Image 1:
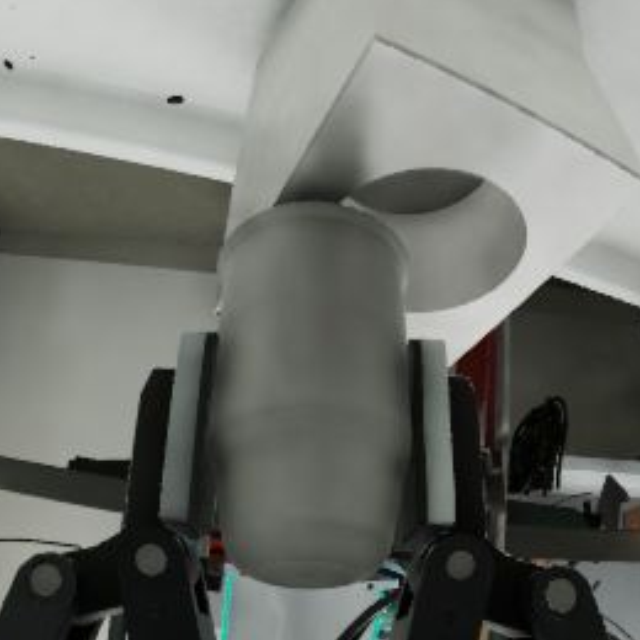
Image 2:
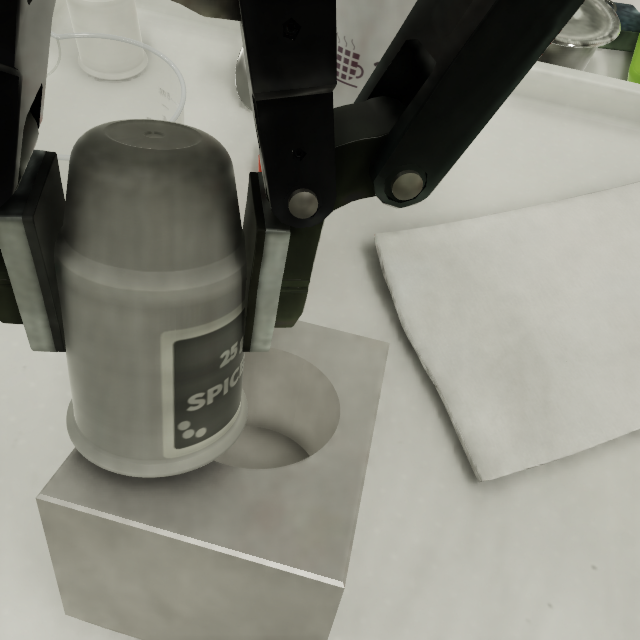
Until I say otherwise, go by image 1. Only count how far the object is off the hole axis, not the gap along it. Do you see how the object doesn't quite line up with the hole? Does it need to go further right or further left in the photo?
It needs to go further right.
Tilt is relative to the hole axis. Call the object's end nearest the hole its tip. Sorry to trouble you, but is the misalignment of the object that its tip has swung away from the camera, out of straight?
Yes
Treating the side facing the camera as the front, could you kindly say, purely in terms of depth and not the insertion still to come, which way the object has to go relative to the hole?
Toward the front
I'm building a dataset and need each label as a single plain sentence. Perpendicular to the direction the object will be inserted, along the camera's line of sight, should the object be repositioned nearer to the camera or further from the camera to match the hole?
It should be repositioned nearer to the camera.
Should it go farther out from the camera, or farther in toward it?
Farther in toward the camera, 2.8 mm.
